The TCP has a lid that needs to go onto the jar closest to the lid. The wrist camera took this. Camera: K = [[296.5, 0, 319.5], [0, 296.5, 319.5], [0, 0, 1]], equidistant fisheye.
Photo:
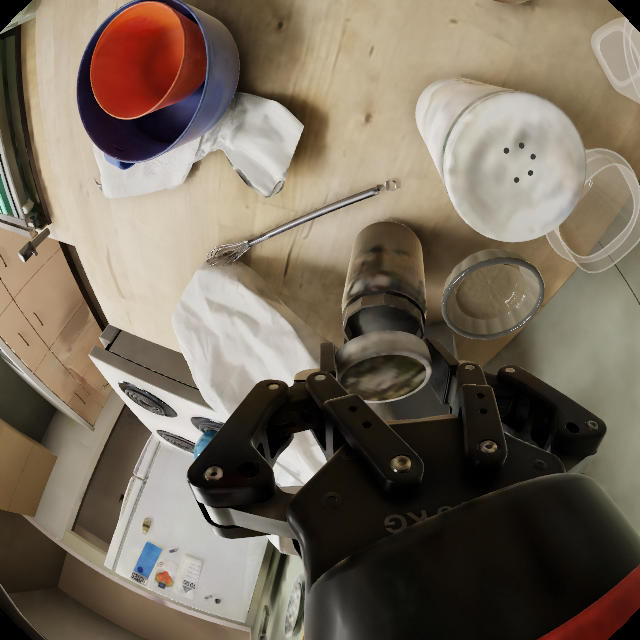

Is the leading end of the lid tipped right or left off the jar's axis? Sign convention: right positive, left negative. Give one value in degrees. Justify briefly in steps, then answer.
Leading end at (381, 362)
10 mm back along its center line: (383, 377)
If it were straight, that would be at (379, 377)
The difference has a component of 3.5 px right
At about 1.87 px/mm, that's 3.5 / 1.87 = 1.9 mm
Its rear end leans asin(1.9 / 10) = 11° that way, so its leading end points left
Answer: -11
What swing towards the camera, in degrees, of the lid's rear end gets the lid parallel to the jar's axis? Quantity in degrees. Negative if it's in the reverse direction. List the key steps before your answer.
Leading end at (381, 362)
10 mm back along its center line: (383, 377)
If it were straight, that would be at (379, 377)
The difference has a component of 0.0 px towards the camera
At about 0.99 px/mm, that's 0.0 / 0.99 = 0.0 mm
Its rear end leans asin(0.0 / 10) = 0° that way
Answer: 0
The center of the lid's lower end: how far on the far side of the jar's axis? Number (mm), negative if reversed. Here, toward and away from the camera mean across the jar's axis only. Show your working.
Leading end at (381, 362), jar at (382, 333)
Gap along the axis ≈ 19.4 mm
Pushed straight on, it lands at (383, 335)
Its miss has a component of 2.1 px away from the camera
Scale that way ≈ 1.09 px/mm
Offset = 2.1 / 1.09 = 1.9 mm
Answer: 1.9
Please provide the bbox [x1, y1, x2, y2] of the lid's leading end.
[332, 329, 428, 387]
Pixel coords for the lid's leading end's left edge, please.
(331, 365)
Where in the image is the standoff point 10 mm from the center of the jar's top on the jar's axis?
(381, 346)
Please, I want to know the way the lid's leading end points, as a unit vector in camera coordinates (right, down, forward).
[0.01, -0.73, 0.68]
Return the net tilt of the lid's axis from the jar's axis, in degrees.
11°
